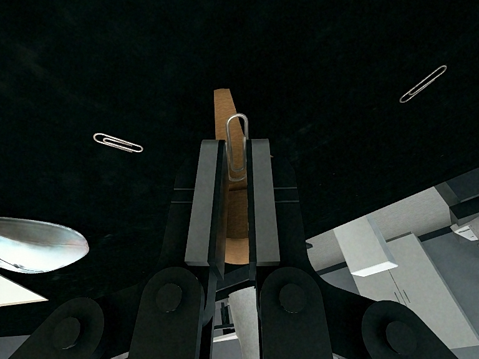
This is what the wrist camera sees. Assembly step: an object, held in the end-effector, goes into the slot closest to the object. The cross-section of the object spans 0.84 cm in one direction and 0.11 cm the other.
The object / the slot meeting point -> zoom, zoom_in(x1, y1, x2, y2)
zoom_in(170, 100, 310, 240)
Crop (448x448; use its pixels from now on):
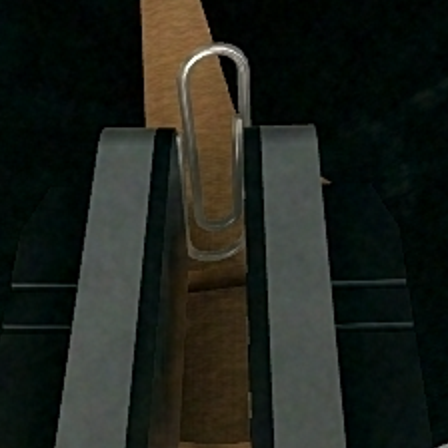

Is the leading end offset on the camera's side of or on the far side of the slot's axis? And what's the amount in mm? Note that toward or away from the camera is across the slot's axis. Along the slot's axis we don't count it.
2.8 mm to the camera's side

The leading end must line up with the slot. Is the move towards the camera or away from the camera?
away

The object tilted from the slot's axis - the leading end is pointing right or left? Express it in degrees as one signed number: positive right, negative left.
1.1

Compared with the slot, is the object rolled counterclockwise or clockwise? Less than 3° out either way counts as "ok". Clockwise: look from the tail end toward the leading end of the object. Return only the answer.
counterclockwise

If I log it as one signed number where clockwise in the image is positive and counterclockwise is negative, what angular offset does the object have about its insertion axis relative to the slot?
-6.9°

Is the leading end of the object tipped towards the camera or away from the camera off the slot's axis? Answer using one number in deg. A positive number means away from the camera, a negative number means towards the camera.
-5.3

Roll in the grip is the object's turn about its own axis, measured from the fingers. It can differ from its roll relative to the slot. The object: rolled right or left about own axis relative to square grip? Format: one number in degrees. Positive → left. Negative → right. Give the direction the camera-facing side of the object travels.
-16.0

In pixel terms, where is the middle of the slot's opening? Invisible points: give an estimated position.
(218, 278)

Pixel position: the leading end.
(218, 258)

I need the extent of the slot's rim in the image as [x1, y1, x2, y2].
[177, 264, 260, 292]

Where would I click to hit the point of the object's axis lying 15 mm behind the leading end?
(213, 163)

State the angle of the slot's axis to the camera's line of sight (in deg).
33.2

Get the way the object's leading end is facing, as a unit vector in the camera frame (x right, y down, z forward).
[0.03, 0.64, 0.76]

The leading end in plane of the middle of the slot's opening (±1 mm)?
no

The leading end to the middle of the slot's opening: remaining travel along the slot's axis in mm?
8.5 mm

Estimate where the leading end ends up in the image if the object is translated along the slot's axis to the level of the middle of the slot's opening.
(219, 296)

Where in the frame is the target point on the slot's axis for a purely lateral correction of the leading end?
(217, 239)
